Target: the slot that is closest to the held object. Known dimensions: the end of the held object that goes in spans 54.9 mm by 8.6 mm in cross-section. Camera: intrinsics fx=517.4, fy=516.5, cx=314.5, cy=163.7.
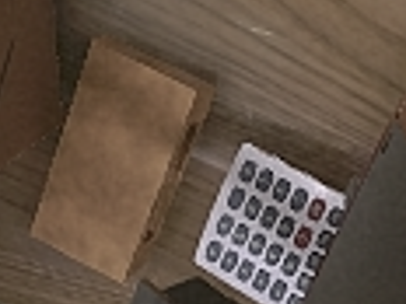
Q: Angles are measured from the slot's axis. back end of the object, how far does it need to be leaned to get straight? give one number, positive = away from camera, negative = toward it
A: +9°

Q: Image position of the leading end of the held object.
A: (218, 200)

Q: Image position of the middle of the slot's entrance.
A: (170, 183)

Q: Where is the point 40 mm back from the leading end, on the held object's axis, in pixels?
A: (303, 250)

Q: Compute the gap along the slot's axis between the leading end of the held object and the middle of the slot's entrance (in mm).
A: 20.4 mm

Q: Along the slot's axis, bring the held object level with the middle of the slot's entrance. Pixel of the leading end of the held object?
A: (173, 178)

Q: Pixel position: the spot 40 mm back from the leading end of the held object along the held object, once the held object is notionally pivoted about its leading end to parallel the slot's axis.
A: (307, 246)
